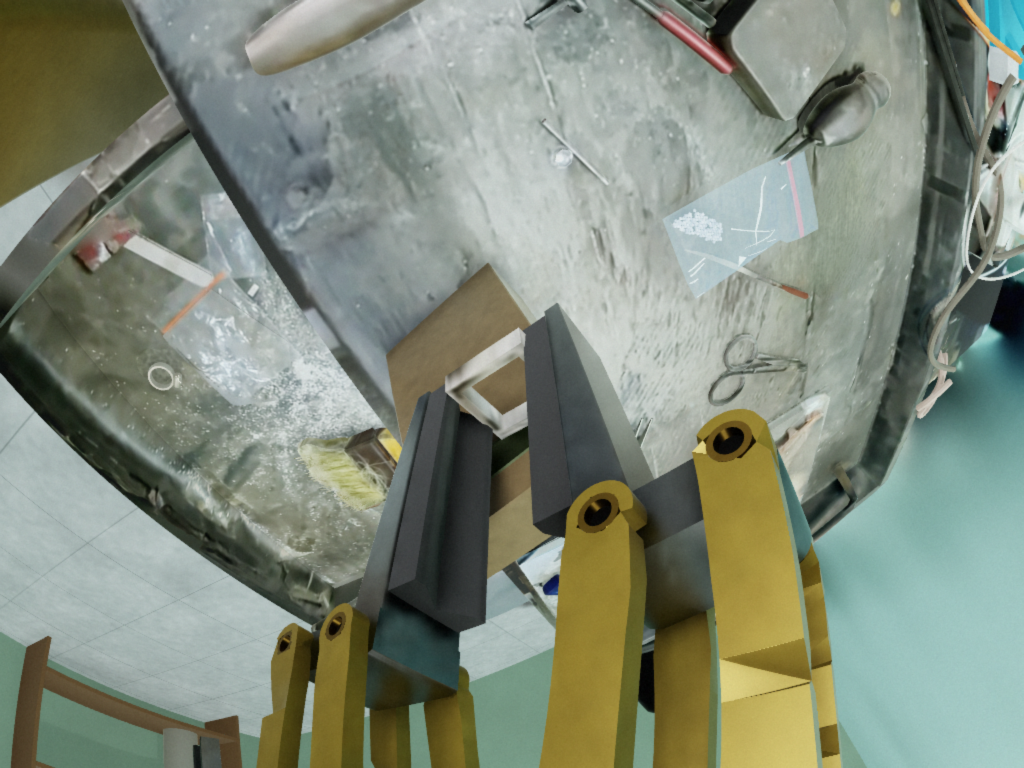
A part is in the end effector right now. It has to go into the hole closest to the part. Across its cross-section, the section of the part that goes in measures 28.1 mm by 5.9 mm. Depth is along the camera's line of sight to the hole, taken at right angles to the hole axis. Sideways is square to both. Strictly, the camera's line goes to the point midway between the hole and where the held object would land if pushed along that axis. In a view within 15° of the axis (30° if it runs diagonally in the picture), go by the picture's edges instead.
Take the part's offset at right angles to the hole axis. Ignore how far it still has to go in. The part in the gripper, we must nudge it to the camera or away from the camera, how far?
Away from the camera, 0.7 mm.
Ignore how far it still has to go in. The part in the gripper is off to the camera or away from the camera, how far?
To the camera, 0.7 mm.
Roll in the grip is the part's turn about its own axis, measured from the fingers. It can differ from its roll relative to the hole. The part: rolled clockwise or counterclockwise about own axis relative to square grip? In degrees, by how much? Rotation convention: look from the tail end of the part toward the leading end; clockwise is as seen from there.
clockwise, 5°
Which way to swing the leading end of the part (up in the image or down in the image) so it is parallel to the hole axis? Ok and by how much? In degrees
down, 1°
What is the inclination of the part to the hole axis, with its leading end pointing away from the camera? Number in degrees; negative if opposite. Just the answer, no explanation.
-1
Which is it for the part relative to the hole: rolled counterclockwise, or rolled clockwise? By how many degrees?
clockwise, 15°
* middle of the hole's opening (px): (508, 447)
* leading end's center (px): (537, 412)
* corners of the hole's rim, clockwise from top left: (466, 466), (544, 404), (556, 425), (473, 489)
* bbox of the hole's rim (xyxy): [466, 404, 556, 489]
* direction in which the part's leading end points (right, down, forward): [0.60, 0.51, 0.62]
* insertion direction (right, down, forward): [0.58, 0.51, 0.63]
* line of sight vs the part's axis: 47°
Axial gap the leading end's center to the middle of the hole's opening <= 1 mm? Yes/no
yes
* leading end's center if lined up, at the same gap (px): (508, 446)
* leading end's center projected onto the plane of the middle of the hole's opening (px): (538, 413)
